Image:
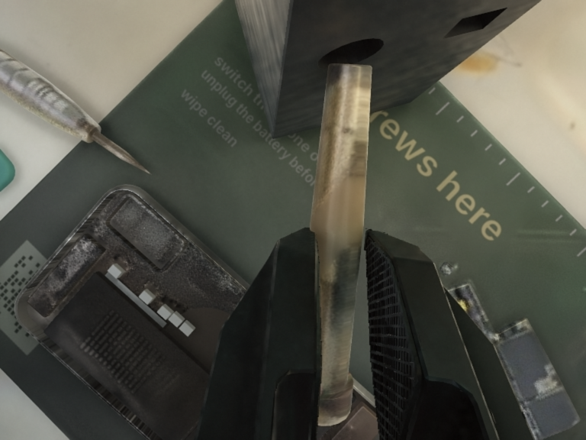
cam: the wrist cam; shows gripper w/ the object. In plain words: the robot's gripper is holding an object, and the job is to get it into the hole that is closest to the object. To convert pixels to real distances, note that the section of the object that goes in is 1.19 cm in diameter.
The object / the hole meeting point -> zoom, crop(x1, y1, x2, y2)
crop(250, 0, 510, 260)
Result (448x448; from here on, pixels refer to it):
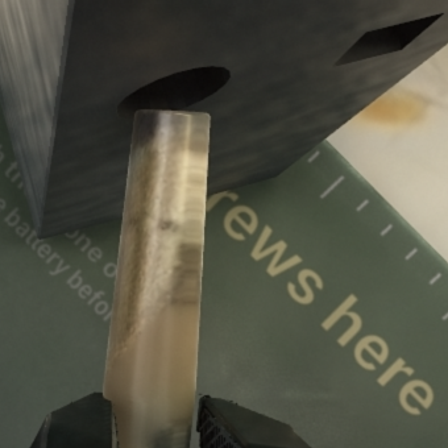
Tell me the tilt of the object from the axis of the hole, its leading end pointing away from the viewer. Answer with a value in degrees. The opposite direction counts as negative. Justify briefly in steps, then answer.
If it were straight, the object would be seen about 74° from end-on
It's seen about 88° from end-on
Its rear end leans 88 - 74 = 14° away from the viewer, so its leading end points toward the viewer
Answer: -14
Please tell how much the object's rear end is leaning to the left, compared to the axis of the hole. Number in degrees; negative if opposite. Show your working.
Leading end at (172, 111)
30 mm back along its center line: (152, 350)
If it were straight, that would be at (236, 351)
The difference has a component of 84.2 px to the left
At about 7.93 px/mm, that's 84.2 / 7.93 = 10.6 mm
Its rear end leans asin(10.6 / 30) = 21° that way, so its leading end points to the right
Answer: 21
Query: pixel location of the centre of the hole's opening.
(172, 94)
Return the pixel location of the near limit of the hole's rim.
(167, 75)
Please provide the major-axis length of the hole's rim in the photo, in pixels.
120 px
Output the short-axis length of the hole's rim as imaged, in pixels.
36 px
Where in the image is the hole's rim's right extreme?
(231, 74)
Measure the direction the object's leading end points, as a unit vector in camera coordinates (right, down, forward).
[0.05, -0.95, -0.32]
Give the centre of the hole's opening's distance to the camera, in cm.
9.6 cm
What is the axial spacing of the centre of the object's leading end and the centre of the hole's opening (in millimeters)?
2.0 mm
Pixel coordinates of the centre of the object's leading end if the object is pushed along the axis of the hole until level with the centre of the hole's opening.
(168, 95)
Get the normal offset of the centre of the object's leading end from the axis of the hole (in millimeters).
0.6 mm
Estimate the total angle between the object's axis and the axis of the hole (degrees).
25°
